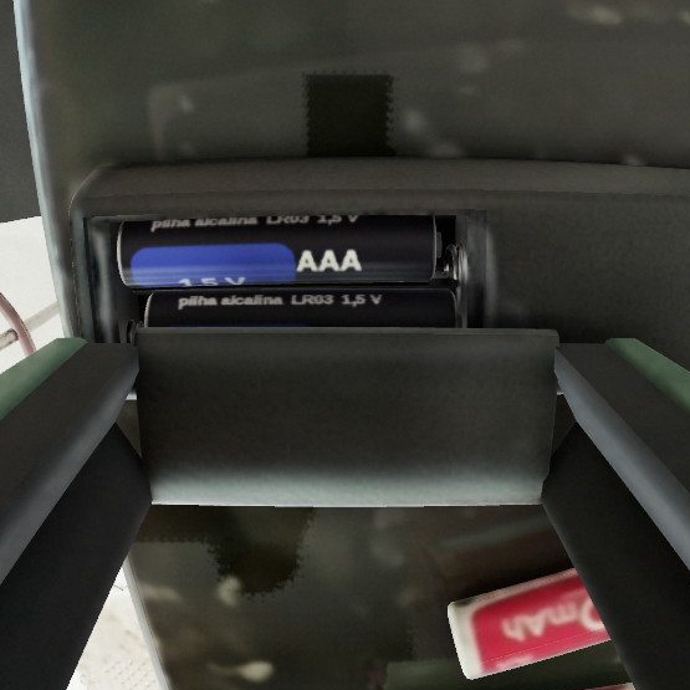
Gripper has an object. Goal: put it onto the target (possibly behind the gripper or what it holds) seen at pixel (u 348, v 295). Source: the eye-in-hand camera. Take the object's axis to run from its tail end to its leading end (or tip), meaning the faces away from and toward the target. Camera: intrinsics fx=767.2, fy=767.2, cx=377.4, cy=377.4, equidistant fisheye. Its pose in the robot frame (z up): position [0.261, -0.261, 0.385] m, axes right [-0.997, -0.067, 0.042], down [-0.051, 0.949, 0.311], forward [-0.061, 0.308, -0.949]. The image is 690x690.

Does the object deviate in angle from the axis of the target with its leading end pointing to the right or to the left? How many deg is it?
Right, 0.1°
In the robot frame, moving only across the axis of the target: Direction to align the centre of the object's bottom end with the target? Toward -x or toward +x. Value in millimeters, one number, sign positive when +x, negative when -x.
0.6
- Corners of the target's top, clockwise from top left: [64, 197], [631, 193], [615, 394], [83, 401]
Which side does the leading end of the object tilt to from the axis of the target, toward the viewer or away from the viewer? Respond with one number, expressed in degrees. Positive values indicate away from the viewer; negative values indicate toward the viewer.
0.8
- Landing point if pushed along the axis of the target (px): [346, 402]
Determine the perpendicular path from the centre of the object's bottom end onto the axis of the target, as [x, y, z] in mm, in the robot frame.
[0.6, -14.8, 0.0]
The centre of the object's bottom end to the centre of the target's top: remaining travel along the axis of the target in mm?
Hard to tell when looking along the axis: about 1 to 13 mm. A look from the side would settle it.
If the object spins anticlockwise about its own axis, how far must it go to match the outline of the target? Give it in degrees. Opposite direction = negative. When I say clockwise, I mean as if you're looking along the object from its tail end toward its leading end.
0.9
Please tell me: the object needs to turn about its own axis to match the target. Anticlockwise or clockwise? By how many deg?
Anticlockwise, 0.9°
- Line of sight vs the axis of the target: 12.0°
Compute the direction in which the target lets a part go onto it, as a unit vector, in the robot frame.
[0.00, 0.00, -1.00]
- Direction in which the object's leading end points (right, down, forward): [-0.04, -0.30, 0.95]
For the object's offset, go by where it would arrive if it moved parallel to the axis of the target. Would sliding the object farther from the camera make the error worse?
Yes
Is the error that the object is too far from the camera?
Yes
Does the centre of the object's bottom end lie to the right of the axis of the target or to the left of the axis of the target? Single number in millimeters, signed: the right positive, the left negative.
-0.5
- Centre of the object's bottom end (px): [346, 418]
